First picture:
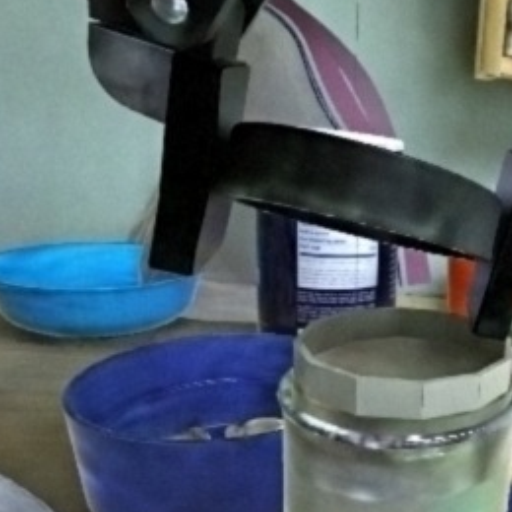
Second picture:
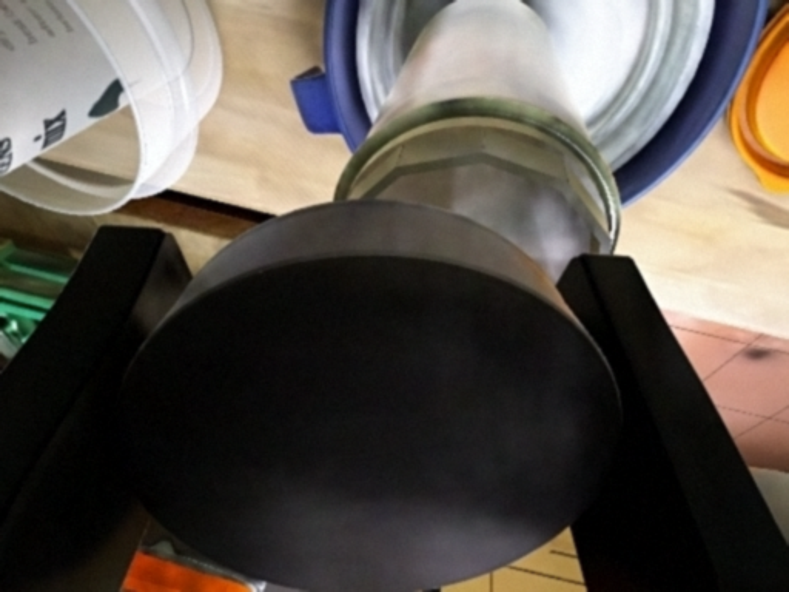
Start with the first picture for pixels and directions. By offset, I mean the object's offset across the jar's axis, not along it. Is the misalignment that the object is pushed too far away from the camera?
No
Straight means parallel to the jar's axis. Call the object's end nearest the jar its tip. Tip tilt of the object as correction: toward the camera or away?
As correction, the tip should be tilted 15° away from the camera.
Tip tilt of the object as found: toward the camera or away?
As found, the tip is tilted 15° toward the camera.
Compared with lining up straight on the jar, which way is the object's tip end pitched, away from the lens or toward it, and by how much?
Toward the lens, 15°
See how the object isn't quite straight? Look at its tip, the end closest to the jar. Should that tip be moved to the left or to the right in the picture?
Right
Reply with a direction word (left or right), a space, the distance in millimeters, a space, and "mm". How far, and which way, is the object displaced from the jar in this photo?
left 9.9 mm
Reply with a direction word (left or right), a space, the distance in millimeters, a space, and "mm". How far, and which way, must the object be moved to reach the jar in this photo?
right 9.9 mm
